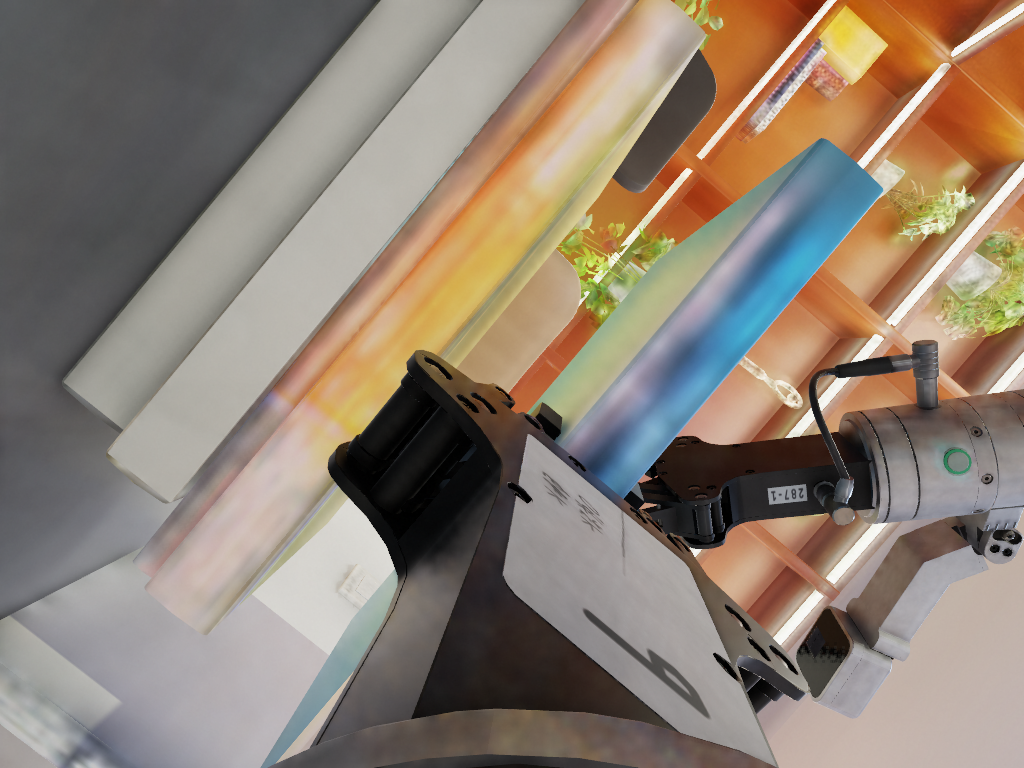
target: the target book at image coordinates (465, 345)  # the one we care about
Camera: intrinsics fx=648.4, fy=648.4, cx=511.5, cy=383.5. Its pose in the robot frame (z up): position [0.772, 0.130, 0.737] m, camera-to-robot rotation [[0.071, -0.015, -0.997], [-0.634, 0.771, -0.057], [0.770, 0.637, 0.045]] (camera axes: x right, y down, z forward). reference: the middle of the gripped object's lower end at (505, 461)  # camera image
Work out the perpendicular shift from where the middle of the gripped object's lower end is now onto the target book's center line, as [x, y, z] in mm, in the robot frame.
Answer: [-12.4, -24.0, 0.0]

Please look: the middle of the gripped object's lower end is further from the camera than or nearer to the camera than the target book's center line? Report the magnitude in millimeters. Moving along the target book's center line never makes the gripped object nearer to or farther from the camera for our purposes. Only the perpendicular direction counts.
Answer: Unclear from this view: somewhere between 20.0 mm nearer and 4.0 mm further. A closer look or another angle would help.

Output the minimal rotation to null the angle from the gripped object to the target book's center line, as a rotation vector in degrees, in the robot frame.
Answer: [1, -1, 0]

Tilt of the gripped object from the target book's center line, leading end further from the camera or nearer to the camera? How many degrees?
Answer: 1° further

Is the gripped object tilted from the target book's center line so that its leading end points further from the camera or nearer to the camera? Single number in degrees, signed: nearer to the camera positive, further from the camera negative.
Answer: -1

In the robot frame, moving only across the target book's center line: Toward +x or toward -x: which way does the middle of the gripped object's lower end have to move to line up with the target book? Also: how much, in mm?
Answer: Unclear from this view: somewhere between 27.0 mm -x and 6.0 mm -x. A closer look or another angle would help.

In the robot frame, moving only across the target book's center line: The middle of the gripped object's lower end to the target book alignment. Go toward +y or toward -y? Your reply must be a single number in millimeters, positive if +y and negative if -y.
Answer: -24.0

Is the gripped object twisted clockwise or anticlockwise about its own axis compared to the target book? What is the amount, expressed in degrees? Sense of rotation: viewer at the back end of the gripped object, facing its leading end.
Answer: 3° anticlockwise

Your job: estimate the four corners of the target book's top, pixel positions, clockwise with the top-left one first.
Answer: (709, 32), (598, 196), (326, 523), (204, 638)

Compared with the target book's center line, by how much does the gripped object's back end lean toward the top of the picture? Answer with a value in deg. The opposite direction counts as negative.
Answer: -1

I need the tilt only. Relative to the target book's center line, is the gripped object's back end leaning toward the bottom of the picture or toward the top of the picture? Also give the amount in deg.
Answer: 1° down

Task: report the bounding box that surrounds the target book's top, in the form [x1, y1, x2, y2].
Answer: [204, 32, 709, 638]

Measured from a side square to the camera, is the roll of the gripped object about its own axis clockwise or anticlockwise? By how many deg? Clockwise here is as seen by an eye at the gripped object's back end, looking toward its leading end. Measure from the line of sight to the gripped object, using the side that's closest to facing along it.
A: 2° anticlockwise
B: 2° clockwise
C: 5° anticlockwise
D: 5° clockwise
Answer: C

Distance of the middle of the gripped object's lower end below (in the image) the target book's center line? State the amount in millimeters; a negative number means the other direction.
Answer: 23.9

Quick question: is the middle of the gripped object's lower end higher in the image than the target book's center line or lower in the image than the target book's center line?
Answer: Lower
